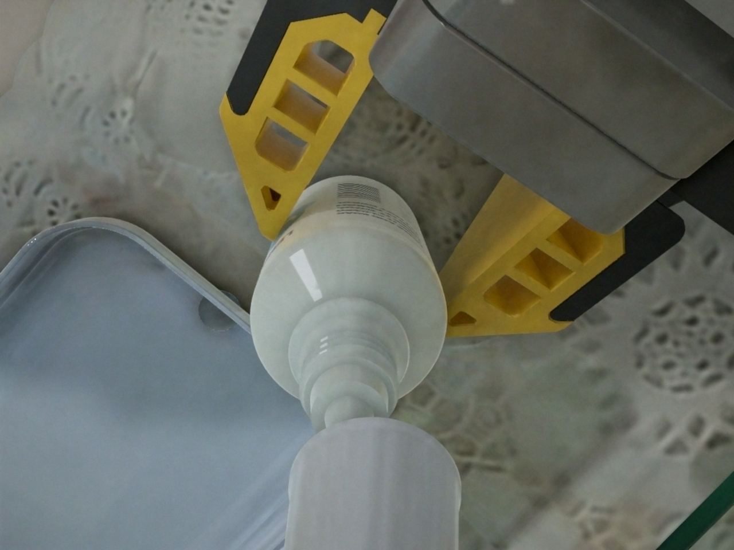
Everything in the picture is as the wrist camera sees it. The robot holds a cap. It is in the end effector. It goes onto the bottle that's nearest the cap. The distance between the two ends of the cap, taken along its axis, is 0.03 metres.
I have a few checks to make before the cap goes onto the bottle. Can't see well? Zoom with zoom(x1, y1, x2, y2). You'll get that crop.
zoom(170, 270, 450, 550)
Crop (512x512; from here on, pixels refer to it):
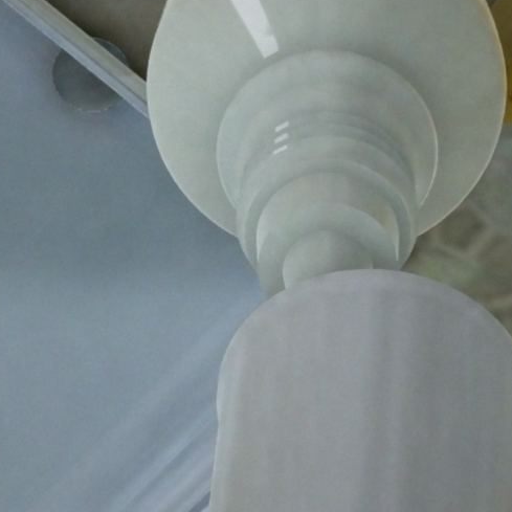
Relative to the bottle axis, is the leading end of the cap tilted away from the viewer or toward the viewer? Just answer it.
toward
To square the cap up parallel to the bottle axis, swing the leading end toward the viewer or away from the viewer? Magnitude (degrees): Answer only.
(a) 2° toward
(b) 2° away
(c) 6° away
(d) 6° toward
c
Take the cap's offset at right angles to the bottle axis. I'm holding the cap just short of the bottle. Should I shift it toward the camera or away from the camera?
I should shift it toward the camera.
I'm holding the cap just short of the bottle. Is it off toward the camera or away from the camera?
It's off away from the camera.
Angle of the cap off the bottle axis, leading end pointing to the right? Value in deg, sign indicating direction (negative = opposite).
+4
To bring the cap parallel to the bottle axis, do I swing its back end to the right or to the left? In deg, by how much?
4° right
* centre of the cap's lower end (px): [374, 396]
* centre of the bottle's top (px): [327, 302]
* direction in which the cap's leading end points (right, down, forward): [0.05, -0.39, 0.92]
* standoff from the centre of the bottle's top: 11.4 mm
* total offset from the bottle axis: 4.3 mm
